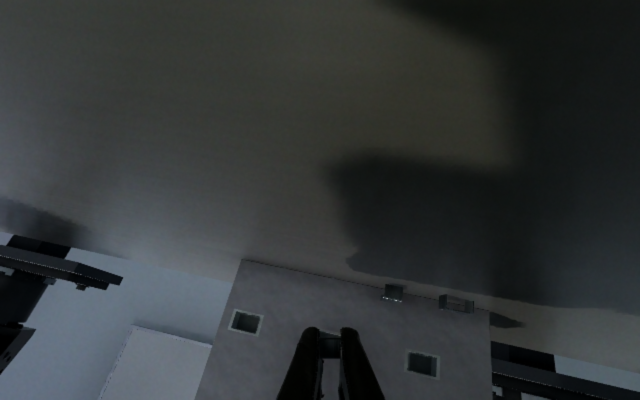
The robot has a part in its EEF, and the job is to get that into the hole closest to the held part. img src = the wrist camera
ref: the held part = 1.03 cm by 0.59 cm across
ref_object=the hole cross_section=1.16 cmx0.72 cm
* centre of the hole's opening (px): (330, 342)
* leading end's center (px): (329, 347)
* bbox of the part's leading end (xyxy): [314, 337, 344, 356]
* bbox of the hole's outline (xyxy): [315, 330, 345, 354]
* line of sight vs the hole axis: 1 deg
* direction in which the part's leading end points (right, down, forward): [0.02, 0.38, 0.93]
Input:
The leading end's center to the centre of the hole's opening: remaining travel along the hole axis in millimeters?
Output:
Unclear from nearly end-on: probably 17 to 32 mm. A side view would help.
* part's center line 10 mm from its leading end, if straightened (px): (329, 347)
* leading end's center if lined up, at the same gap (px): (330, 341)
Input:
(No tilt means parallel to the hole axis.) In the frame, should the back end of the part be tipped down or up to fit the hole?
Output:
up
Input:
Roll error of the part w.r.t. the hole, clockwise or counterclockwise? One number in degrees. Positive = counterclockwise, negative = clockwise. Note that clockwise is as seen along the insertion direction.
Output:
12
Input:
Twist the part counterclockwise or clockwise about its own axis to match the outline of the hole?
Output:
clockwise
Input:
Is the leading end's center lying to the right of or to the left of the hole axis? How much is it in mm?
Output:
left, 0.2 mm
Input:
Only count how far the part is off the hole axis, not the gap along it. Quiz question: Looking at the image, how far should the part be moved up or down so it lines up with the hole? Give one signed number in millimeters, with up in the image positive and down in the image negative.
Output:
+1.8 mm
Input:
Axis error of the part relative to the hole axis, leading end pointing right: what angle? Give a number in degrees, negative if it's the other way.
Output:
-1
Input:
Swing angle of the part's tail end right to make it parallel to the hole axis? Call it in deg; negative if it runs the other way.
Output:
-1
